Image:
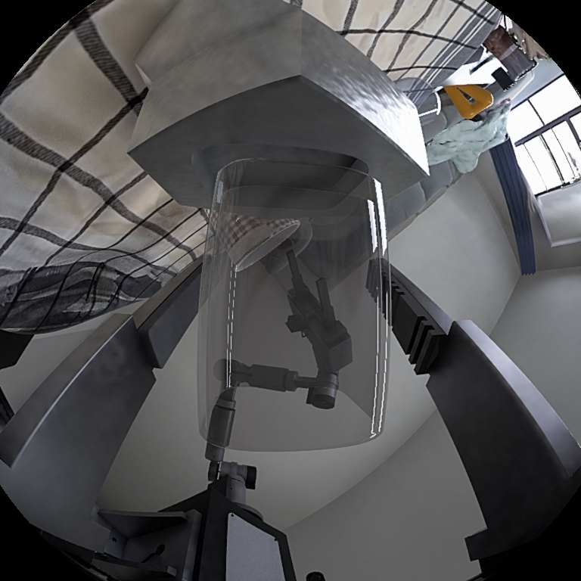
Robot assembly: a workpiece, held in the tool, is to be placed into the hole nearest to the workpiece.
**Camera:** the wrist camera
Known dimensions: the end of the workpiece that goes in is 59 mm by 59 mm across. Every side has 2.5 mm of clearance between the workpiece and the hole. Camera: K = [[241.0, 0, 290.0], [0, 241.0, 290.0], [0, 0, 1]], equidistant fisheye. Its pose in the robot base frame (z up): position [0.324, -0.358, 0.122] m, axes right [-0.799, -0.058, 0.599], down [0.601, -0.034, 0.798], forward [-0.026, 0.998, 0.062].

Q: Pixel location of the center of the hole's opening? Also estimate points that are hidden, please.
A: [277, 185]
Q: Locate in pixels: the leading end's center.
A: [294, 198]
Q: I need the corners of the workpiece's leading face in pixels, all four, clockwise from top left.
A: [214, 155], [390, 174], [340, 227], [233, 220]
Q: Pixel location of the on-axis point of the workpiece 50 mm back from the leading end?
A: [290, 323]
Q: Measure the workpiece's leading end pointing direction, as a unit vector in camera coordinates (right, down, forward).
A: [0.03, -1.00, 0.09]
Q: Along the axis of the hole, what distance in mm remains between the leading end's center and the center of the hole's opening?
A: 6.3 mm
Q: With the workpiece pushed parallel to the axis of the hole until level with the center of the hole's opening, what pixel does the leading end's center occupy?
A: [295, 185]
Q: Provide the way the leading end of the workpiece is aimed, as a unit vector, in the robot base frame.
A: [-0.63, 0.12, -0.77]
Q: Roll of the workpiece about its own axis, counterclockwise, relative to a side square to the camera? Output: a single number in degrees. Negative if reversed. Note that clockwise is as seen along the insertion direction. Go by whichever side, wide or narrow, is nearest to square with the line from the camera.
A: -7
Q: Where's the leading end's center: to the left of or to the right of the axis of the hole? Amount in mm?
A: right, 7.5 mm
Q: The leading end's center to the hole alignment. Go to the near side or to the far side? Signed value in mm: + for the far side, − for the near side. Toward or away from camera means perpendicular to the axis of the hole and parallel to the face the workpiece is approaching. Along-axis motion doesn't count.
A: 1.1
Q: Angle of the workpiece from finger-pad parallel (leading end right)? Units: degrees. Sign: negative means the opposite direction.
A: 1
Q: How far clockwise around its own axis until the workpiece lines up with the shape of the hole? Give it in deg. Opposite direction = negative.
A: 1
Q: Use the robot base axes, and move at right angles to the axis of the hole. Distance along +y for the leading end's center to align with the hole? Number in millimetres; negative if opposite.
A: 1.2
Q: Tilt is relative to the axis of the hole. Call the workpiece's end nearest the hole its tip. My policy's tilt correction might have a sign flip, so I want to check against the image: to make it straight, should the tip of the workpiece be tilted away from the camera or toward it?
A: The tip should be tilted toward the camera.
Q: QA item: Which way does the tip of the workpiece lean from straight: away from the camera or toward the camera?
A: The tip leans 7° away from the camera.
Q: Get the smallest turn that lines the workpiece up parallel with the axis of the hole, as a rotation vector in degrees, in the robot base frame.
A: [-5, 0, 4]
